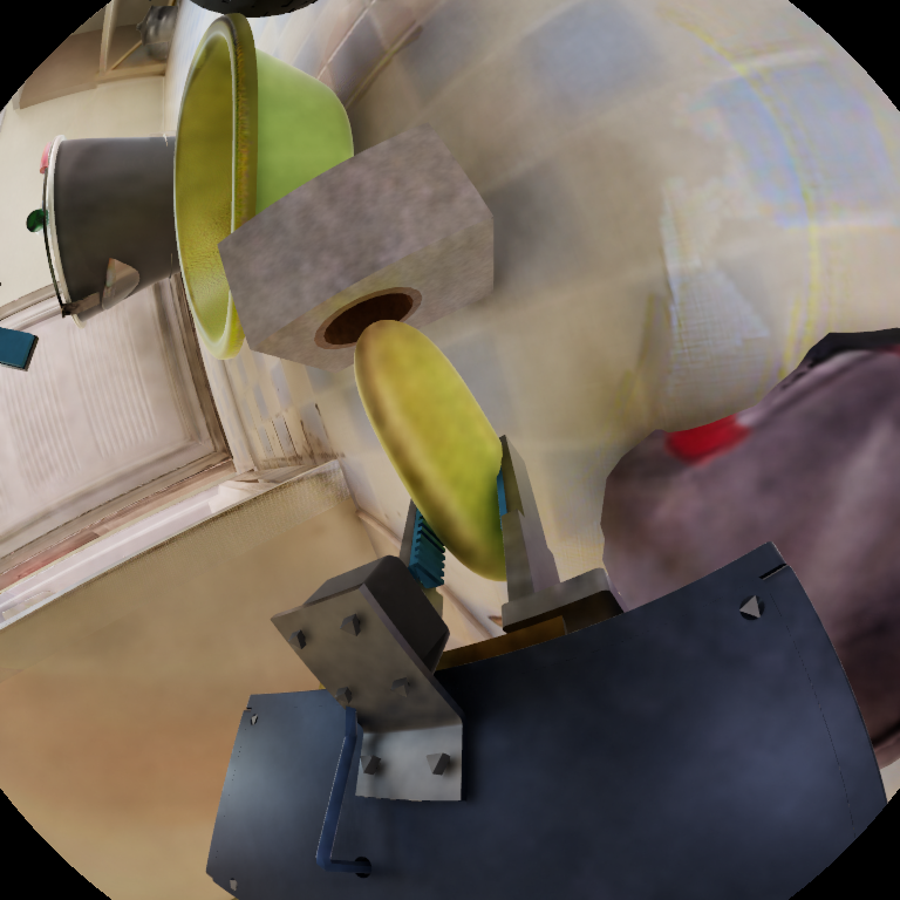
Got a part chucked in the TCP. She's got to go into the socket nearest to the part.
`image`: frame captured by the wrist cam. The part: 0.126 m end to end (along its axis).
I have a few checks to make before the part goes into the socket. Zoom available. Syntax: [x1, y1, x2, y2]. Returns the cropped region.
[200, 170, 600, 570]
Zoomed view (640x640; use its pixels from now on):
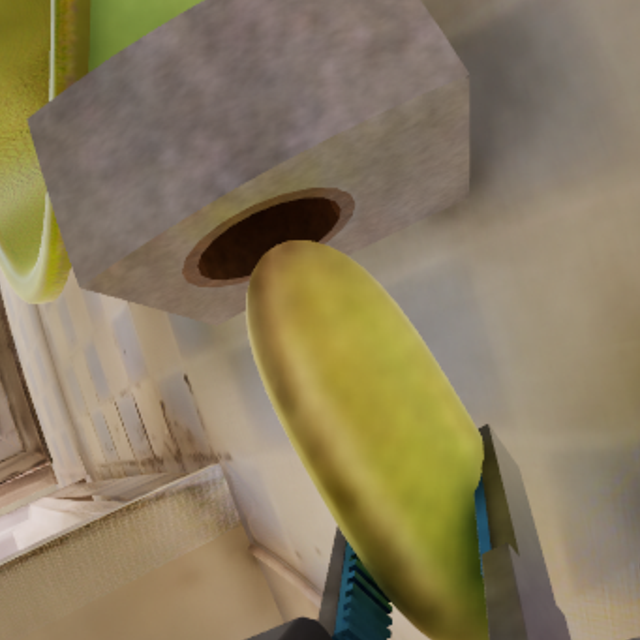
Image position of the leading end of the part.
[278, 250]
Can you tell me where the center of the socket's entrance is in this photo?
[270, 241]
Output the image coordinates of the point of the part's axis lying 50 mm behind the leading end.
[364, 403]
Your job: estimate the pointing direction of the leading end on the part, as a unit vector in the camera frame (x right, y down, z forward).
[-0.49, -0.87, 0.06]
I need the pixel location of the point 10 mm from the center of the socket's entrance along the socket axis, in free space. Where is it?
[284, 271]
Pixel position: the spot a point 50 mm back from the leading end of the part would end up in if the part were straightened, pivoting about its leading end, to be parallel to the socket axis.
[353, 410]
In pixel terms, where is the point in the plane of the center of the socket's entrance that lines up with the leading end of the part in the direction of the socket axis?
[273, 240]
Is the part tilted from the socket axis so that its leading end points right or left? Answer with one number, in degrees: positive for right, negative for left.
-4
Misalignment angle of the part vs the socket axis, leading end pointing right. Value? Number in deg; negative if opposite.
-4
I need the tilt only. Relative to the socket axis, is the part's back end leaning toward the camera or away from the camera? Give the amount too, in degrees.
Toward, 5°
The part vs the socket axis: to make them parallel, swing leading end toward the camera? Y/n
Yes
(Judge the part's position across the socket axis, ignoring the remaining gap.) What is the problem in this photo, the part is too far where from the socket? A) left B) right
B
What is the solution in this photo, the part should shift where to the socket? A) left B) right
A
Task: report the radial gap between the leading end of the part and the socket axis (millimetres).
1.2 mm
